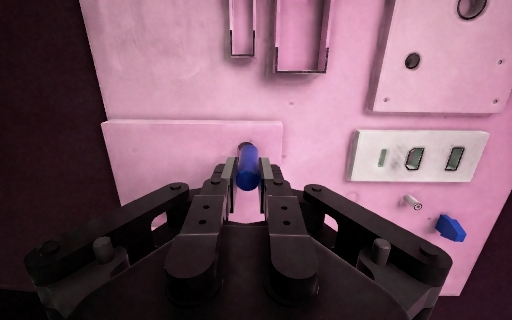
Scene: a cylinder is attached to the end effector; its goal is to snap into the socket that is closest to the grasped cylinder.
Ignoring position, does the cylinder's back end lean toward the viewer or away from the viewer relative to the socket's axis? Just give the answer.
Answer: away
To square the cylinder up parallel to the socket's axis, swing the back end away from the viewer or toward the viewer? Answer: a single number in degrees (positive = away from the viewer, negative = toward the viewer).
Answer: -2.1
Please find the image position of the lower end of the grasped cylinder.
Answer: (249, 152)
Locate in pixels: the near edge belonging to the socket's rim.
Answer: (247, 142)
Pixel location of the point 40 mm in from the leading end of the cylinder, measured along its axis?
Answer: (247, 175)
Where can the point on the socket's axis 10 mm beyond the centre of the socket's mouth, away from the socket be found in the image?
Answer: (245, 155)
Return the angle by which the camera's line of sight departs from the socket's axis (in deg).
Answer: 19.8°
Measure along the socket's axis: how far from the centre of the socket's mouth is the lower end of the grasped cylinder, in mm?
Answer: Unclear from this far: roughly 0 to 9 mm. A closer look would help.
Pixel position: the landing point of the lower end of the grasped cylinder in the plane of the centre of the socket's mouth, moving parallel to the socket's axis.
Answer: (249, 151)
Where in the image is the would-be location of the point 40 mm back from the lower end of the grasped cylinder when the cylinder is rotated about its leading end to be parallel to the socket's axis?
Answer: (247, 173)
